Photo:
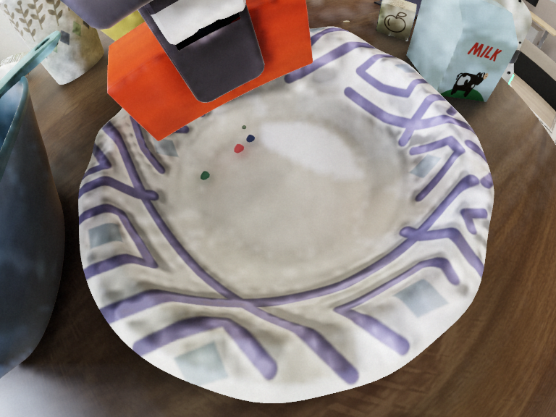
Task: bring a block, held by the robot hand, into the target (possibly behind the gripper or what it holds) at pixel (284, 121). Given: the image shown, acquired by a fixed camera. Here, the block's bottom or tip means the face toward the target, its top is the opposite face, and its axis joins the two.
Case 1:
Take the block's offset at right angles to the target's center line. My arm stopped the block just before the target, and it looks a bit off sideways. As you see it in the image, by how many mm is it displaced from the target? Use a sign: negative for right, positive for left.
+19 mm

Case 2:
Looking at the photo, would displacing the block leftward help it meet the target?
No

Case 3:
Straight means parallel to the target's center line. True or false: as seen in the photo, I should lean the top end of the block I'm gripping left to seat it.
False

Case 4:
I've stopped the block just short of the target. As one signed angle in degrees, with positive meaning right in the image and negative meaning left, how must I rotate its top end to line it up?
9°

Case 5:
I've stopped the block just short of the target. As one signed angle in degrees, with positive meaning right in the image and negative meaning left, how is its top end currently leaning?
-9°

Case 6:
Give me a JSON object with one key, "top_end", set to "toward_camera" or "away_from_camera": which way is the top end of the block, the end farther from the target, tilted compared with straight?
{"top_end": "toward_camera"}

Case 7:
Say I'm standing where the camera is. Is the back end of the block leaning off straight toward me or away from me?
Toward

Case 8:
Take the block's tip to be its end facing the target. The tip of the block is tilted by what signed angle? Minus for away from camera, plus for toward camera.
-8°

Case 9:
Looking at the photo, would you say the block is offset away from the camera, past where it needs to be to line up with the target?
Yes
